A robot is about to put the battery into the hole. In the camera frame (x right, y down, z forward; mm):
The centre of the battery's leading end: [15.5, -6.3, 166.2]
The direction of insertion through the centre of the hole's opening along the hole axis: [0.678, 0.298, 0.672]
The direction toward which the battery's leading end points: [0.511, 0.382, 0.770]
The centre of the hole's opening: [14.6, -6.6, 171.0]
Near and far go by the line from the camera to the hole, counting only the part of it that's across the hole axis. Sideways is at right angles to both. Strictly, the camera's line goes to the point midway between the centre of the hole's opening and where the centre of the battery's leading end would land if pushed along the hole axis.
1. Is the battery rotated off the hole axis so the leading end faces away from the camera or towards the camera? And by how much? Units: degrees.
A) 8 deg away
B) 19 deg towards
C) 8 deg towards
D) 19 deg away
A
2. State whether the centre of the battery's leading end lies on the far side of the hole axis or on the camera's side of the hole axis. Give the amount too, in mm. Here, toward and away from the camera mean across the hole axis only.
Camera's side, 4 mm
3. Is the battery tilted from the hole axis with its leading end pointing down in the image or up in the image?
Down
